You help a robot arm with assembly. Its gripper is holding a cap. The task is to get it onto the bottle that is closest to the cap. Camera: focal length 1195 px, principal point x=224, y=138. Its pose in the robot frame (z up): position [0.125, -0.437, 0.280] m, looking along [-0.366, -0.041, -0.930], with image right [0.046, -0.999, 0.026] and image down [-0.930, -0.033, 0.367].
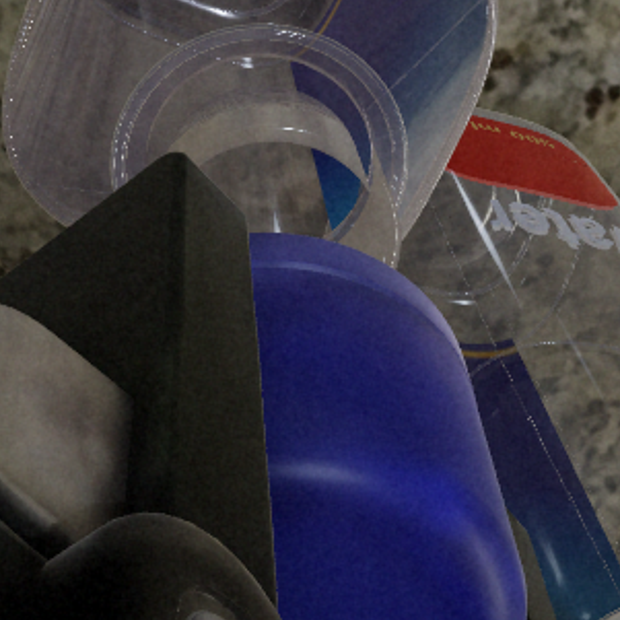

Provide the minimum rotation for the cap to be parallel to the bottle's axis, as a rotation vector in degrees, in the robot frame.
[1, 4, 0]
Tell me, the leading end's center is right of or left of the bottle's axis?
left
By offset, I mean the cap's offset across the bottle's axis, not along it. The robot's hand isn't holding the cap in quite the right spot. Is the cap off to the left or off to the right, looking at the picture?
It's off to the left.
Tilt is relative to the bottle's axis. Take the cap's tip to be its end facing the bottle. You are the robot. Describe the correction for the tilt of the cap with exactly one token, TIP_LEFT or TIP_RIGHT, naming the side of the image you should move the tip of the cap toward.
TIP_LEFT
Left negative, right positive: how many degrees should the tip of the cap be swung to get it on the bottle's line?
-2°
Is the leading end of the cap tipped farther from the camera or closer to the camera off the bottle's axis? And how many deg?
3° closer
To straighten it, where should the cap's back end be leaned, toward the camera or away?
It should be leaned toward the camera.
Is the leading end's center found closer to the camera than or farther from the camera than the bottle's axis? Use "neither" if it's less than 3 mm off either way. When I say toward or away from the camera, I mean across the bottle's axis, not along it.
neither
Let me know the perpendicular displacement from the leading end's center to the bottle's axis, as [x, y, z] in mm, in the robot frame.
[-0.1, -2.3, 0.0]
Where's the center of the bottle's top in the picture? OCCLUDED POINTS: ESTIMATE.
x=270, y=245
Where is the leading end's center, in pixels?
x=262, y=408
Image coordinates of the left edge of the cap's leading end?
x=60, y=427
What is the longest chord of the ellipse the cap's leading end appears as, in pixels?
409
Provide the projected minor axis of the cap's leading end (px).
331
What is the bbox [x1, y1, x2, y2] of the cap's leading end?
[59, 230, 468, 562]
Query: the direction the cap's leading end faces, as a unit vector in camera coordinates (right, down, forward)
[0.00, -0.43, 0.90]
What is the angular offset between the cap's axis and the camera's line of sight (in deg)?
38
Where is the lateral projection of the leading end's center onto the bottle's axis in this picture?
x=293, y=410
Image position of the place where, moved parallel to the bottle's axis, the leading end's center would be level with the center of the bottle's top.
x=246, y=243
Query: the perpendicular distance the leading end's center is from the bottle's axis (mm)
2.3
